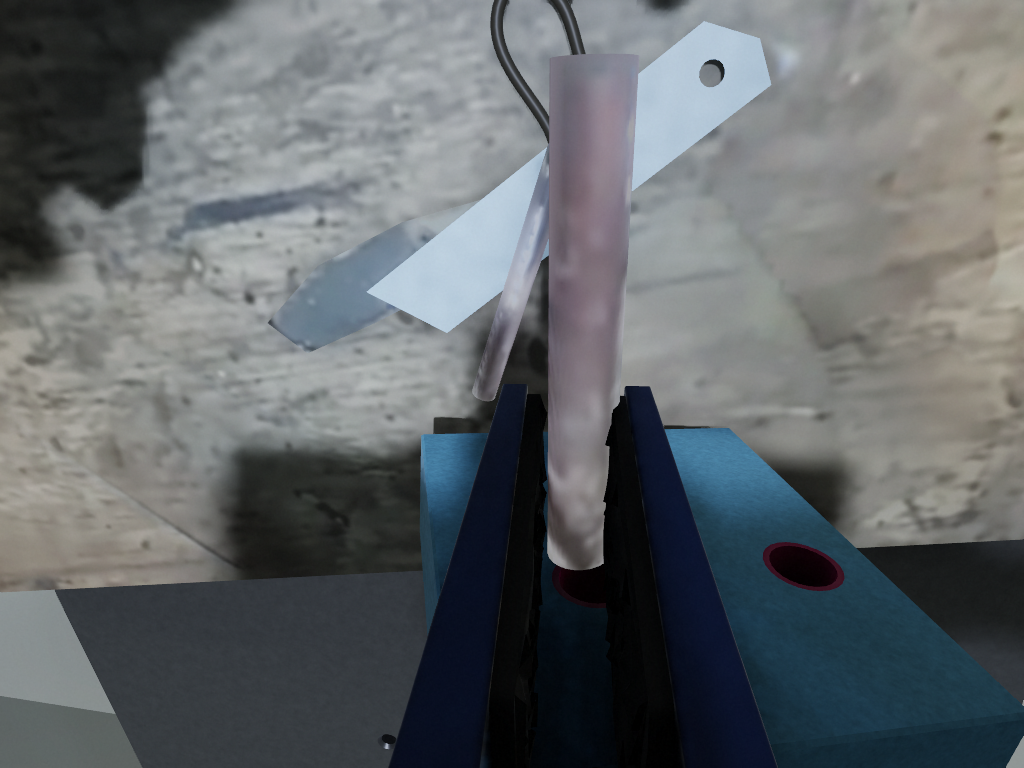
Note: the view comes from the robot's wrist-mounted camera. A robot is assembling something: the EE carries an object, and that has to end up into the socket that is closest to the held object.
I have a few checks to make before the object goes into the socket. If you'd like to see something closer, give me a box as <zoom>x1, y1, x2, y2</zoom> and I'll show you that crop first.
<zoom>380, 360, 710, 690</zoom>
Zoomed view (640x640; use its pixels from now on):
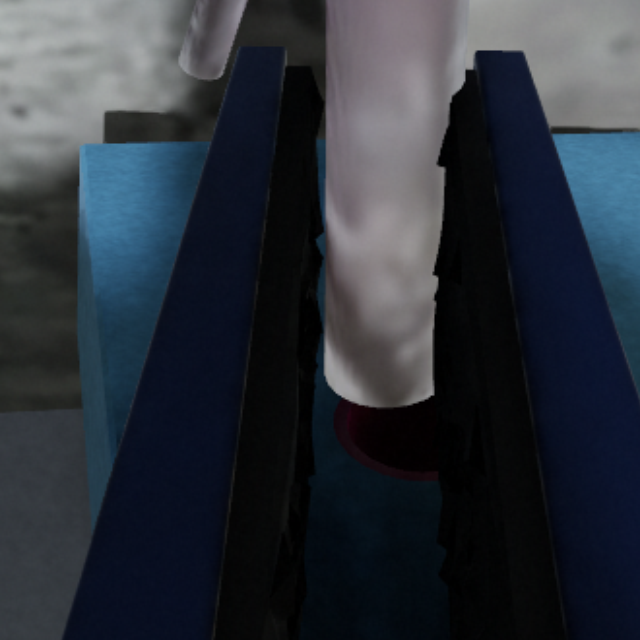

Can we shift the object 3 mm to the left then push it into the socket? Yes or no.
No. That move goes the wrong way. Swing the object's back end 5 degrees to the right, pivoting on its leading end. Move the object 3 mm to the right. Then push it straight in.

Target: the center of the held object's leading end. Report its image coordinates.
[386, 370]

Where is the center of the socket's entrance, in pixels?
[414, 427]

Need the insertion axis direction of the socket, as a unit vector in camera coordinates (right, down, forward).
[-0.07, 0.92, 0.39]

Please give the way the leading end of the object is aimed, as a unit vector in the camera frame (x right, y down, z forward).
[0.02, 0.91, 0.40]

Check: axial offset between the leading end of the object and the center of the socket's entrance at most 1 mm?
No

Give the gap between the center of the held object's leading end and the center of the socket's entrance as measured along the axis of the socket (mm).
5 mm

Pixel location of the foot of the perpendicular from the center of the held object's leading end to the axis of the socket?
[422, 375]

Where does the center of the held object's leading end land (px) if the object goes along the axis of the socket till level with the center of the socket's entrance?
[379, 422]

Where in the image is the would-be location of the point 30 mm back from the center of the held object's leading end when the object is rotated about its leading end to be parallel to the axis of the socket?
[432, 39]

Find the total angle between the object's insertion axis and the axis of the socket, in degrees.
5 degrees
